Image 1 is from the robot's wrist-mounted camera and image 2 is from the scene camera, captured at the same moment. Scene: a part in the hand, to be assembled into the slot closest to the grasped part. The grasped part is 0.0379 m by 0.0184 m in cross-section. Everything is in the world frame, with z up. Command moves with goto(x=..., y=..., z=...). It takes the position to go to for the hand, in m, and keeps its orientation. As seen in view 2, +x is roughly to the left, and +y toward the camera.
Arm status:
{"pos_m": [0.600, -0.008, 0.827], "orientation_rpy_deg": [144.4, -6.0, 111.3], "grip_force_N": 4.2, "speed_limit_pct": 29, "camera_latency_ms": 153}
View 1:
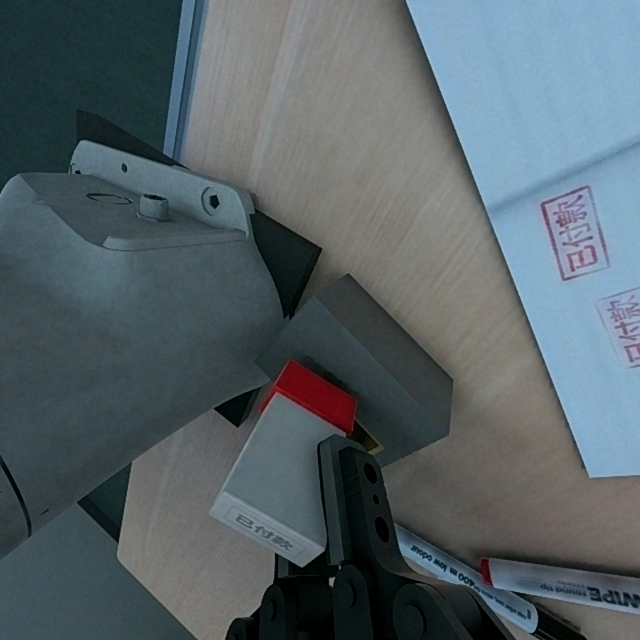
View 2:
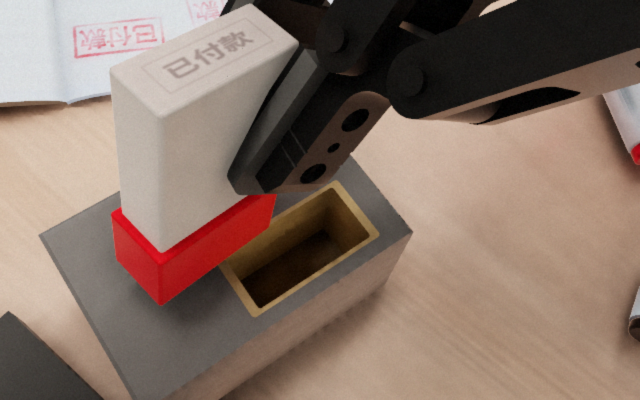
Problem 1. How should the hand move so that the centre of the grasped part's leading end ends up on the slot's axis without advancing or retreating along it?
goto(x=0.572, y=-0.008, z=0.827)

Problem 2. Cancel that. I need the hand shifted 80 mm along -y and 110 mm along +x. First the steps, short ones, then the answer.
Now at [0.600, -0.008, 0.827]
Move by [0.110, -0.080, 0.000]
x: 0.600 + 0.110 = 0.710
y: -0.008 - 0.080 = -0.088
z: 0.827 + 0.000 = 0.827
Answer: goto(x=0.710, y=-0.088, z=0.827)
